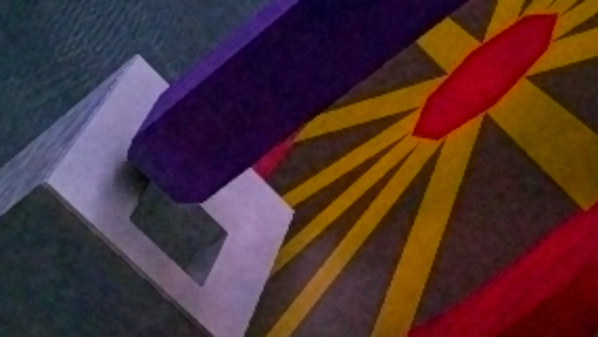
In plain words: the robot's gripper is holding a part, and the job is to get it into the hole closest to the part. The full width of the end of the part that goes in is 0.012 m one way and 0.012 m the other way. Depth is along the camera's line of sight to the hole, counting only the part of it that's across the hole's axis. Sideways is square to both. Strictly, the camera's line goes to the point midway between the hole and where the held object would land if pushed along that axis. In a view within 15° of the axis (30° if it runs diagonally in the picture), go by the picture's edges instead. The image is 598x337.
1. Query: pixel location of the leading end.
(162, 163)
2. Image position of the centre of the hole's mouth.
(180, 226)
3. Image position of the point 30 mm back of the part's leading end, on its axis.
(319, 37)
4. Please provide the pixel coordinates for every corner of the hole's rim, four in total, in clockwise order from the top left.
(160, 166), (228, 233), (202, 288), (128, 219)
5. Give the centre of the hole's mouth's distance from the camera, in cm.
17.1 cm
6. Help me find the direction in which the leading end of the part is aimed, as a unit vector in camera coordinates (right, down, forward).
[-0.75, 0.46, 0.48]
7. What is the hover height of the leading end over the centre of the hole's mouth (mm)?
2.9 mm
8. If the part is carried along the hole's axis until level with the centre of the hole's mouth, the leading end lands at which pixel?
(147, 174)
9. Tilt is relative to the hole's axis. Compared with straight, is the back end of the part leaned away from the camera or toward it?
Toward the camera
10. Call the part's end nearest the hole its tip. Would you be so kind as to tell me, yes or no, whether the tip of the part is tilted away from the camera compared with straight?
Yes
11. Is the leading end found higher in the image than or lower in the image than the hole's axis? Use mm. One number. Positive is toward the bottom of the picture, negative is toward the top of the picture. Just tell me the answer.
-8.0
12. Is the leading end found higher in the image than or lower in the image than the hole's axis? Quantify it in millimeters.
Higher, 8.0 mm
